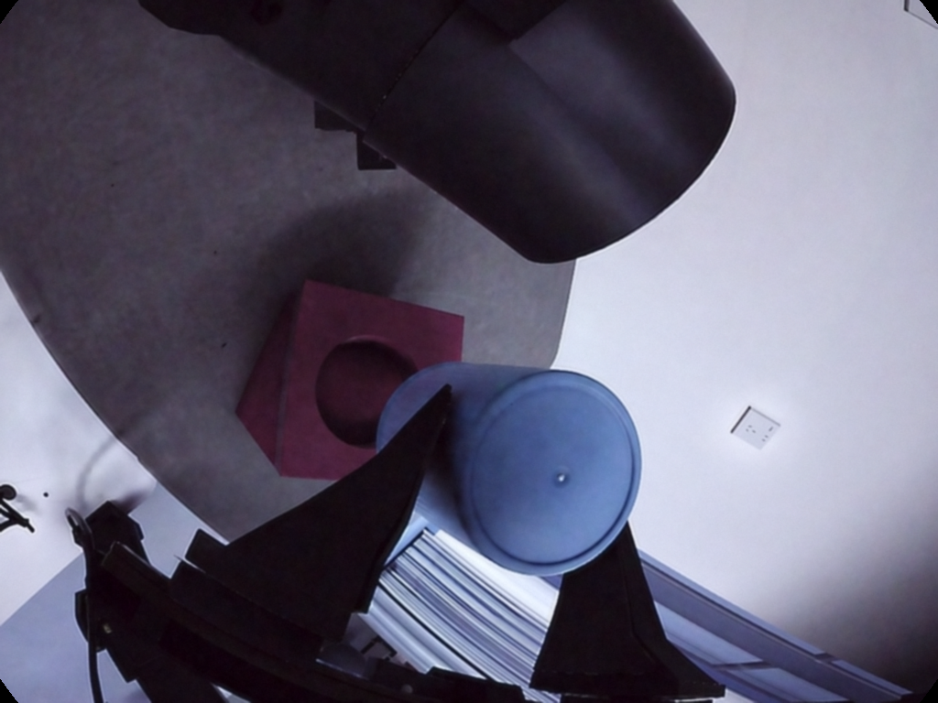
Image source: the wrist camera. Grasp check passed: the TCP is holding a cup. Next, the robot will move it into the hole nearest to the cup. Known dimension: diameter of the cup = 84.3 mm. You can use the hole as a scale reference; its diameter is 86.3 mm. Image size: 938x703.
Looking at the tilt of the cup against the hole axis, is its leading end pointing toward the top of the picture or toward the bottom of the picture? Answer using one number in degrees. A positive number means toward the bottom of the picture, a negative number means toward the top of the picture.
-1
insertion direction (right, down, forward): [-0.55, 0.13, 0.83]
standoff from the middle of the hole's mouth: 107.5 mm
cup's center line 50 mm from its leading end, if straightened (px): [521, 450]
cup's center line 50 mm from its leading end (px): [489, 454]
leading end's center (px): [458, 443]
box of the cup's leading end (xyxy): [376, 362, 532, 520]
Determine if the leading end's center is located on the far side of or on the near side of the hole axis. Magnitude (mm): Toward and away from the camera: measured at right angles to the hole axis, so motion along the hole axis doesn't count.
far side, 10.4 mm
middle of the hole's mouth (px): [371, 391]
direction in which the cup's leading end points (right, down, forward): [-0.27, 0.14, 0.95]
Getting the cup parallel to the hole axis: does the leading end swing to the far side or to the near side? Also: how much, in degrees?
near side, 17°
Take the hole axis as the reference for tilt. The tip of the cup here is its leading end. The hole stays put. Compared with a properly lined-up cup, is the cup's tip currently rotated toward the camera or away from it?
The tip is rotated 17° away from the camera.
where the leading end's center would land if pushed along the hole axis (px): [383, 432]
